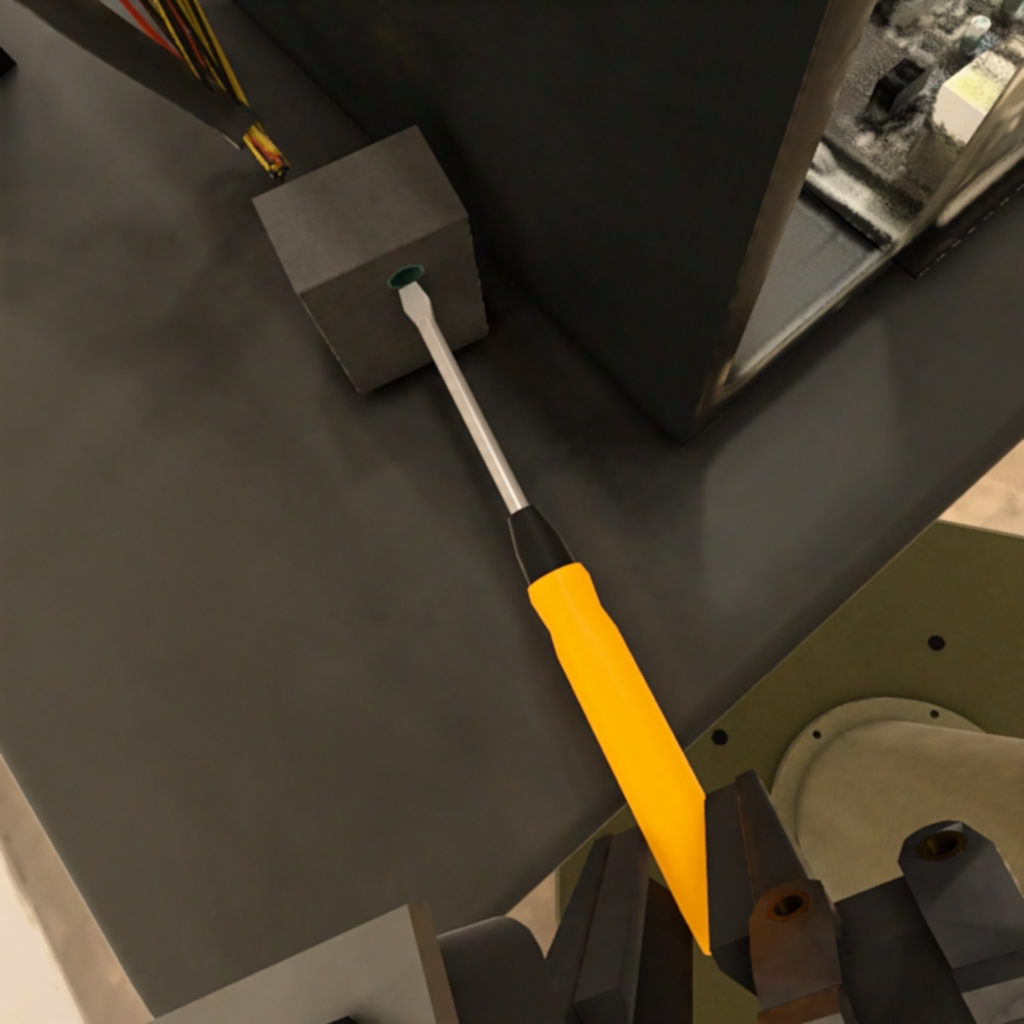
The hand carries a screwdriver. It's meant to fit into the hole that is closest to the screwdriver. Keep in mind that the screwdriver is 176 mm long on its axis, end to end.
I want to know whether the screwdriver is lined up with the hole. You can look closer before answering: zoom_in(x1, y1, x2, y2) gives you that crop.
zoom_in(340, 230, 480, 370)
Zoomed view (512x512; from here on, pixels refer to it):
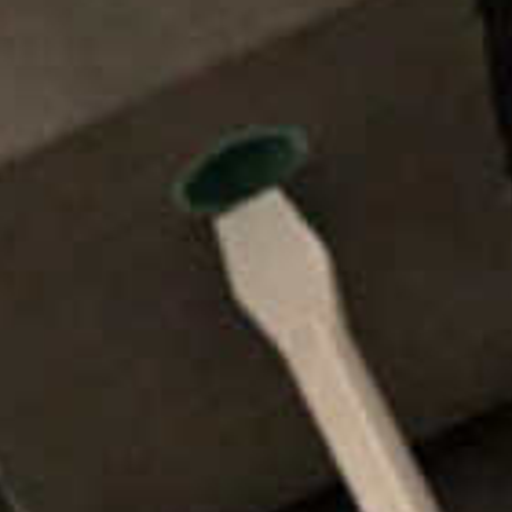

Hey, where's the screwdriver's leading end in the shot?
(247, 207)

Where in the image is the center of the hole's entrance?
(241, 170)

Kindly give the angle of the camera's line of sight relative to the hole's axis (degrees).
54°

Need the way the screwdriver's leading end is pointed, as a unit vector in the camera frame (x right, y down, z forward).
[-0.43, -0.86, 0.29]

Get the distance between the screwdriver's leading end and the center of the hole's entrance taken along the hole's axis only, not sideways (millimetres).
2 mm

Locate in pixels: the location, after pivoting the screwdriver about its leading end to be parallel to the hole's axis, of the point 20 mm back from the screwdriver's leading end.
(357, 416)

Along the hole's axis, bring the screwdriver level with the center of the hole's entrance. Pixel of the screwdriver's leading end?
(236, 187)

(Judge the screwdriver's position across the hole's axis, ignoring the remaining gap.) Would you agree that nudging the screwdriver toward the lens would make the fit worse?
No
